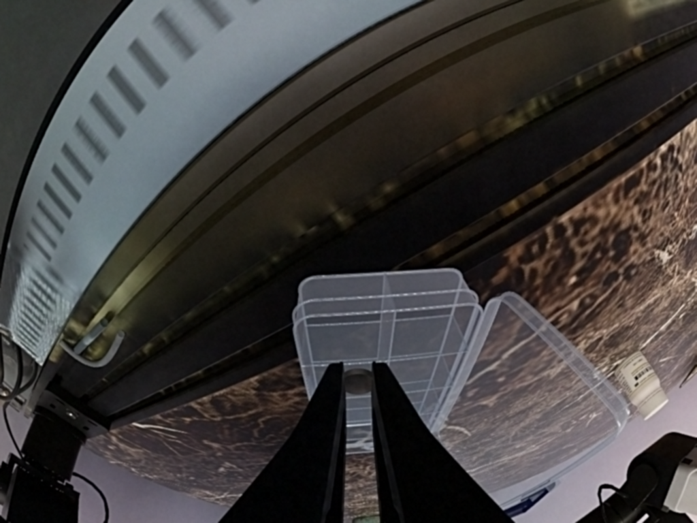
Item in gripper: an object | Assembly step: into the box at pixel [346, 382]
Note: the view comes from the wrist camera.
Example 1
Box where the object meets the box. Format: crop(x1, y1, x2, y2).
crop(300, 290, 490, 480)
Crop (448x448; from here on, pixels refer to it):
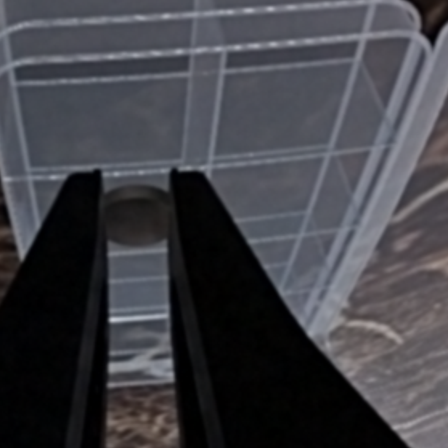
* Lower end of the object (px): (136, 203)
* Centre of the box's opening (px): (108, 217)
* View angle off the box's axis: 58°
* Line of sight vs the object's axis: 52°
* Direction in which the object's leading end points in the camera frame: [0.01, -0.51, 0.86]
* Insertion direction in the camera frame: [-0.06, -0.57, 0.82]
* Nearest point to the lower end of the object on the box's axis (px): (110, 244)
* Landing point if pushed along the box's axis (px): (133, 174)
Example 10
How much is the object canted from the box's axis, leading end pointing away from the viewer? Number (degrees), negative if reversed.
5
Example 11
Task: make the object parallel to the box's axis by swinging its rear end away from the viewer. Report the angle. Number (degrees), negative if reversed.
5
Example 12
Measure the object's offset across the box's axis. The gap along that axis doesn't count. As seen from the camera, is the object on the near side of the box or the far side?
near
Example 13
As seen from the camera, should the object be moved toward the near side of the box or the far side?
far
